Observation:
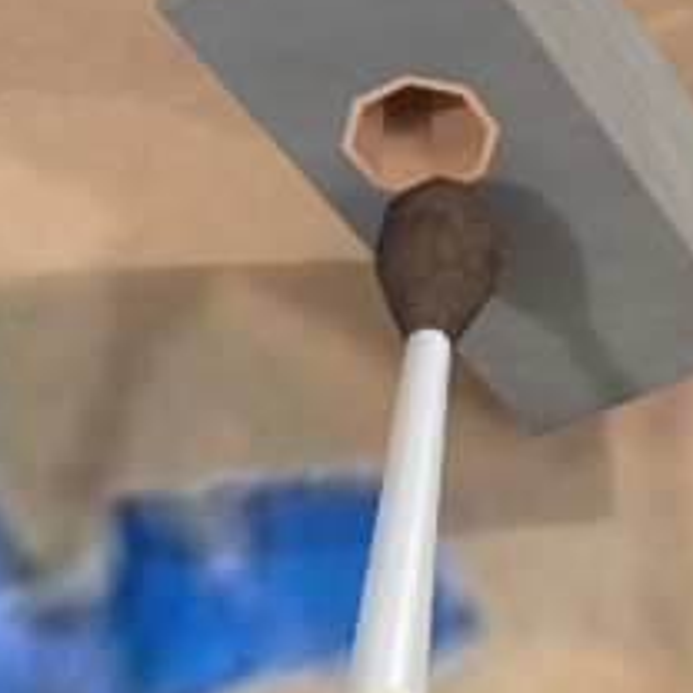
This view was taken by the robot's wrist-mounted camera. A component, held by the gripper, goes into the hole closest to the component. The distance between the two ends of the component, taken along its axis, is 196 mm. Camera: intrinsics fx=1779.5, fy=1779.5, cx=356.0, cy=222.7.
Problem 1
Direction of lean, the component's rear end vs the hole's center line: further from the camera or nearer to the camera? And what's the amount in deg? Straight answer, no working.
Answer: 3 degrees nearer
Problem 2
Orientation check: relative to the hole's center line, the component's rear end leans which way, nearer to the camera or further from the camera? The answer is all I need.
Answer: Nearer
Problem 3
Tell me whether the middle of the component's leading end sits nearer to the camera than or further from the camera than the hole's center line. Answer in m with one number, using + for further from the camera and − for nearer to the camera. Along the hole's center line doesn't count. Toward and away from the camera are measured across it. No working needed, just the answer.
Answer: 0.0018
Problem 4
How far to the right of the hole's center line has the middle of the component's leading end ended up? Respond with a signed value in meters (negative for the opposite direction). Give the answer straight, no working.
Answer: 0.0026
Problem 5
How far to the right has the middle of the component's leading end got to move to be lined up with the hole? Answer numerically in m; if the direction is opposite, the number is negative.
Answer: -0.0026
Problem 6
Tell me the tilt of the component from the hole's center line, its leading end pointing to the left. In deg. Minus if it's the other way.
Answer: -4
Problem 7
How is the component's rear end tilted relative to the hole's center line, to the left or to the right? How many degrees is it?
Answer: 4 degrees left
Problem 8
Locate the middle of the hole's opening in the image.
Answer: (419, 138)
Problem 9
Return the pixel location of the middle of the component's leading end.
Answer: (446, 203)
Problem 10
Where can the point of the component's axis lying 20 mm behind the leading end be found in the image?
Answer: (428, 345)
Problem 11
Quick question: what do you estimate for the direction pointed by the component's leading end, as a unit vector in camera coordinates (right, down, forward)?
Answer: [0.12, -0.63, 0.76]
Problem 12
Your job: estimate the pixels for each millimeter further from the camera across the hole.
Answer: 7.8
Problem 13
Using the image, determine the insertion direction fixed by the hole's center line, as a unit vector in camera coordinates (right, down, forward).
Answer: [0.04, -0.67, 0.74]
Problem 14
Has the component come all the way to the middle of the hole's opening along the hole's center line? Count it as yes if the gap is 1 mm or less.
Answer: No
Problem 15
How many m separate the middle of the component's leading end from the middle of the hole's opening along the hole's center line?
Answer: 0.0076 m
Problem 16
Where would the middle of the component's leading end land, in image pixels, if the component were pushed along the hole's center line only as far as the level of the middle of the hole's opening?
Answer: (446, 152)
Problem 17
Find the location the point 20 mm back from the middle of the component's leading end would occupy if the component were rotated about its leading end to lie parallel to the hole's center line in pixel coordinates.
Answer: (445, 353)
